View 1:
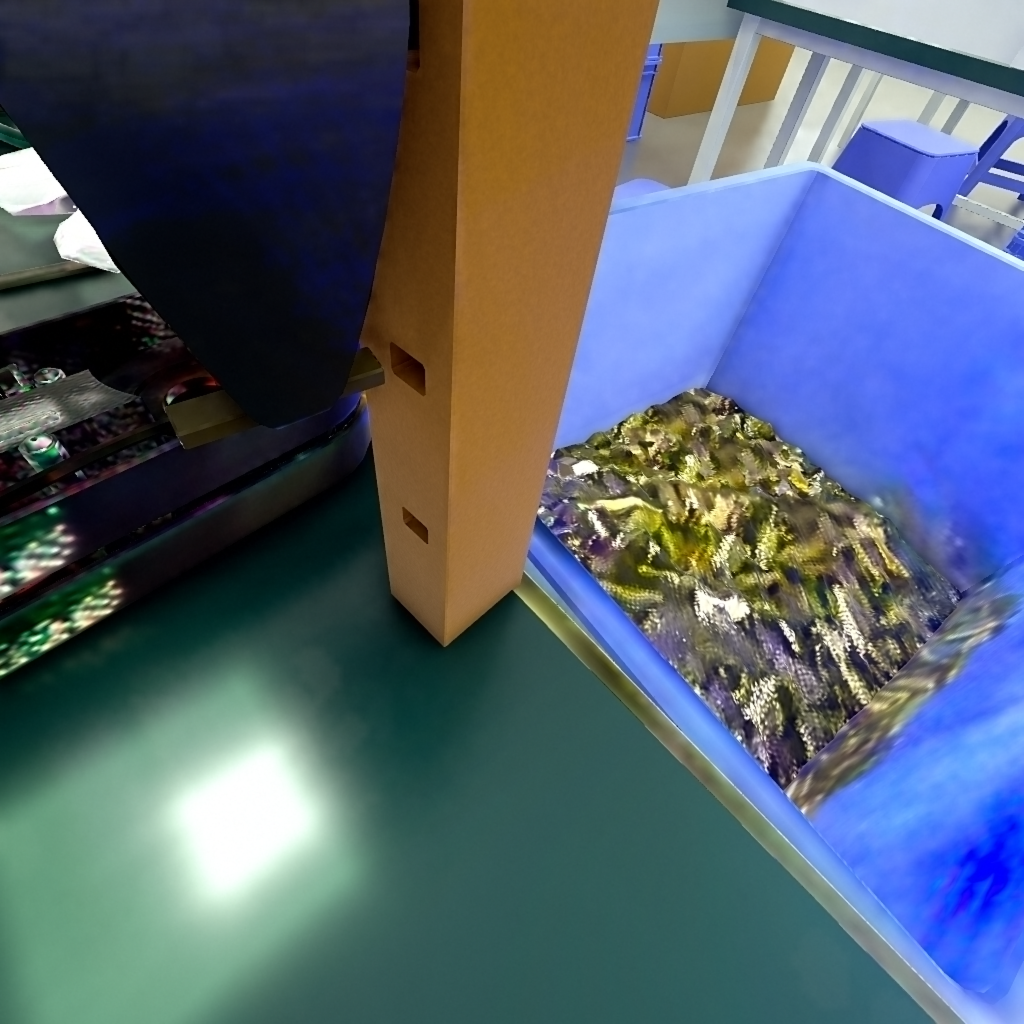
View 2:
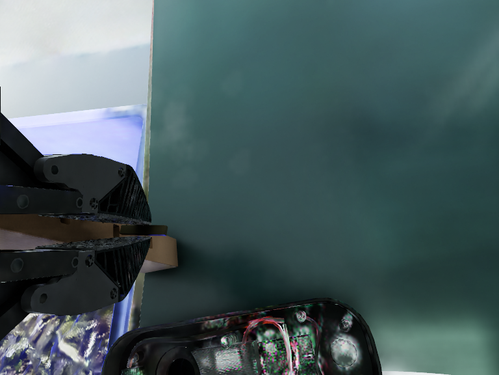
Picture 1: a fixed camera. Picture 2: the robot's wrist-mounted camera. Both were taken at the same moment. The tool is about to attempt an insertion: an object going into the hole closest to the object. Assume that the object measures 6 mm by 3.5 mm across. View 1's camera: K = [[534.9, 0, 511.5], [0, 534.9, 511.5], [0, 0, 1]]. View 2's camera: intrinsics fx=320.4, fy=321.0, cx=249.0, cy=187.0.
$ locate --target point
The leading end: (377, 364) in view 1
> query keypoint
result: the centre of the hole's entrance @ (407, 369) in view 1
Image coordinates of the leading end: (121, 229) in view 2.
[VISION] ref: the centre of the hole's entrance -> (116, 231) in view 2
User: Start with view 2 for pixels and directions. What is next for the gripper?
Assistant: Swing the object's tail end 11° toward the top of the picture and 2° further from the camera, pivoting on its leading end. Twist it 5° anticlockwise, as seen from its tail end. Move the object 3.1 mm further from the camera. Then slide it straight in.

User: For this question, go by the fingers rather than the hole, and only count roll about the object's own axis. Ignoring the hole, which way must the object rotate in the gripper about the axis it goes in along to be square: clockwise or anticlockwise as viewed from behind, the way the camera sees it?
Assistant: anticlockwise

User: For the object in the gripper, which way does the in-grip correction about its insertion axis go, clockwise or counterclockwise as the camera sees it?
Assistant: counterclockwise

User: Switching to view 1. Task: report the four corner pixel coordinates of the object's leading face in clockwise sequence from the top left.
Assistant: (367, 344), (385, 368), (386, 385), (369, 361)

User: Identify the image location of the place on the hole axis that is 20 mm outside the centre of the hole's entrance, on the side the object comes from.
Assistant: (302, 420)

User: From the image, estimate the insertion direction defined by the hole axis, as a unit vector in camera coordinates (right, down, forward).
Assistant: [0.69, -0.52, 0.51]

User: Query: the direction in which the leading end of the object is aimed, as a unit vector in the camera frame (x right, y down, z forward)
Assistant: [0.82, -0.40, 0.41]

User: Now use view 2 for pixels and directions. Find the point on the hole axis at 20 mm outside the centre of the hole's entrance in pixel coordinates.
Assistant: (145, 225)

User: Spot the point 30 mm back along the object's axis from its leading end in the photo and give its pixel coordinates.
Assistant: (166, 230)

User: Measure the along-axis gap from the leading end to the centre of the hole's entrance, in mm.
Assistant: 5.6 mm

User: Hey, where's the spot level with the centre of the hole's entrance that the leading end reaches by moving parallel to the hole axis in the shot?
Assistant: (113, 231)

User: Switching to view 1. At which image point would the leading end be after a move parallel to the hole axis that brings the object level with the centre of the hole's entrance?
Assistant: (404, 352)
